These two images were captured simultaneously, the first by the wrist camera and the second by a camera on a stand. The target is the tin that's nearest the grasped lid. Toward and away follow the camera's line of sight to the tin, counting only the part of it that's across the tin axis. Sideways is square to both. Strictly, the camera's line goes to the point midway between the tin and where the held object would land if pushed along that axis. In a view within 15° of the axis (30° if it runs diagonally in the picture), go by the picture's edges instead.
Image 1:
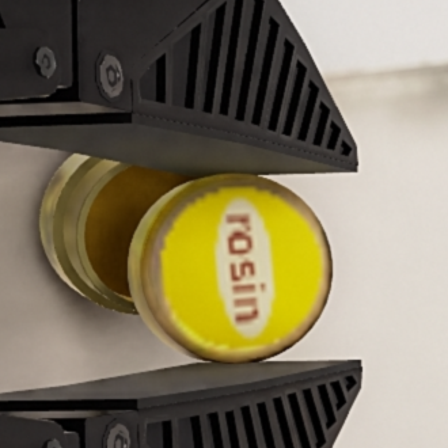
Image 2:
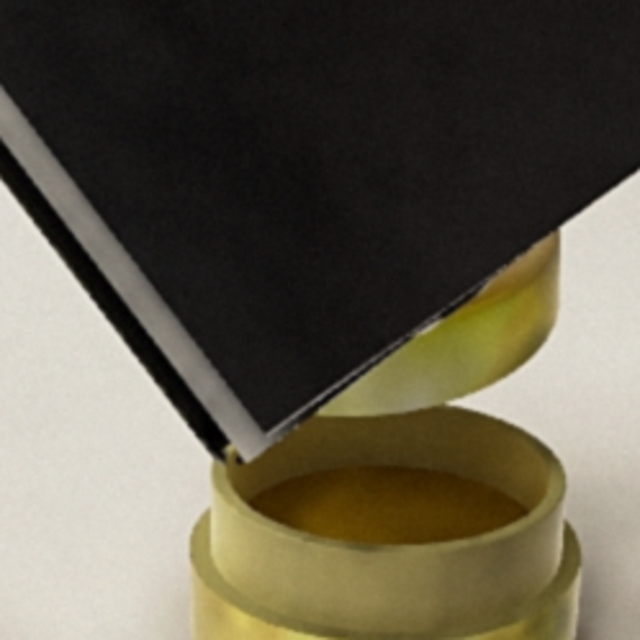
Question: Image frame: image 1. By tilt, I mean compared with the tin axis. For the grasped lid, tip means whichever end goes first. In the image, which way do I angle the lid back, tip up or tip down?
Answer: Tip up
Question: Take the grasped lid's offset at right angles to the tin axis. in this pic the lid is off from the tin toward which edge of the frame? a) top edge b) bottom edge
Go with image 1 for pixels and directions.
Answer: b
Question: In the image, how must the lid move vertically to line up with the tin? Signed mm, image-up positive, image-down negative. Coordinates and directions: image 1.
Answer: +1.0 mm
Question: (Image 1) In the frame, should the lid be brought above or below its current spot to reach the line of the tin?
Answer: Above
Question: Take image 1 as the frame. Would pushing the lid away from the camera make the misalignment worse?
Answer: Yes
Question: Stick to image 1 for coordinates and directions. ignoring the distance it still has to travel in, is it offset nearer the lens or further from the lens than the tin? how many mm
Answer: further from the lens, 7.2 mm
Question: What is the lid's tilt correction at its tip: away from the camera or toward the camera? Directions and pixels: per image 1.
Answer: The tip needs 9° toward the camera.
